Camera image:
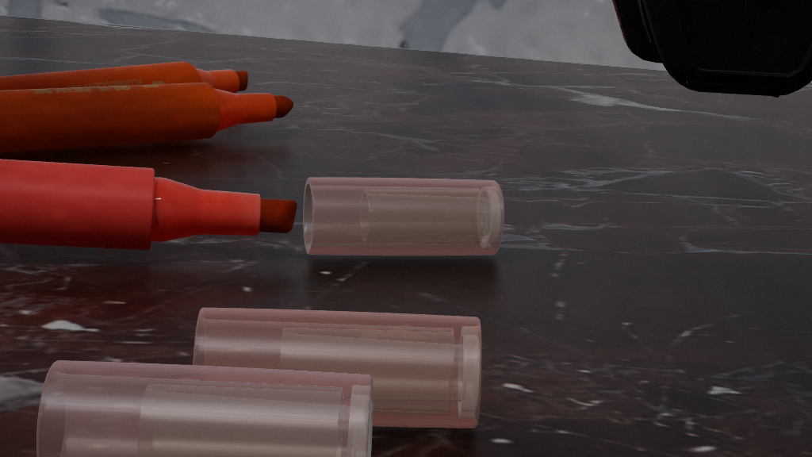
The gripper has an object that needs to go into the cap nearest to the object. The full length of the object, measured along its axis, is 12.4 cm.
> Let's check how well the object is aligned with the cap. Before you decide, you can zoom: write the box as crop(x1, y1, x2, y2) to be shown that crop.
crop(150, 110, 350, 310)
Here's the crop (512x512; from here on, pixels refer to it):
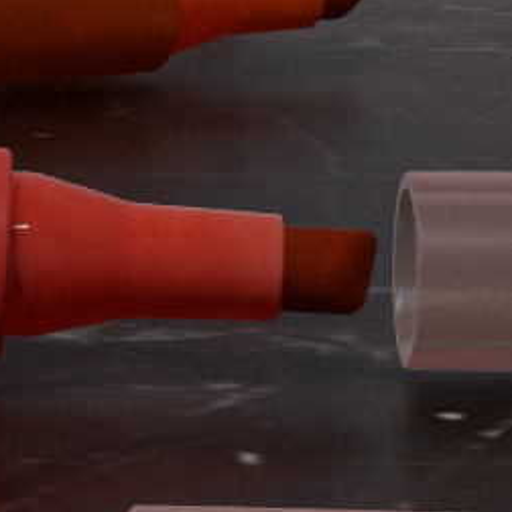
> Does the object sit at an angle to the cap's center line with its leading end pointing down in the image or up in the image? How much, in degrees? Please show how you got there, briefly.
Leading end at [375, 272]
20 mm back along its center line: [94, 257]
If it were straight, that would be at [93, 271]
The difference has a component of 14.0 px up in the image
At about 14.19 px/mm, that's 14.0 / 14.19 = 1.0 mm
Its rear end leans asin(1.0 / 20) = 3° that way, so its leading end points down in the image
Answer: 3 deg down
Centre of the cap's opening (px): [405, 270]
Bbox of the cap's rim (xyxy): [394, 192, 415, 348]
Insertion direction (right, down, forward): [0.98, 0.00, 0.20]
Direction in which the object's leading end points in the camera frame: [0.98, 0.05, 0.21]
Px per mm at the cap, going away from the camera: 1.9
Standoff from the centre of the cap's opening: 2.4 mm
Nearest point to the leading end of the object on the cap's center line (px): [372, 270]
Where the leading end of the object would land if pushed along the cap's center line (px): [408, 273]
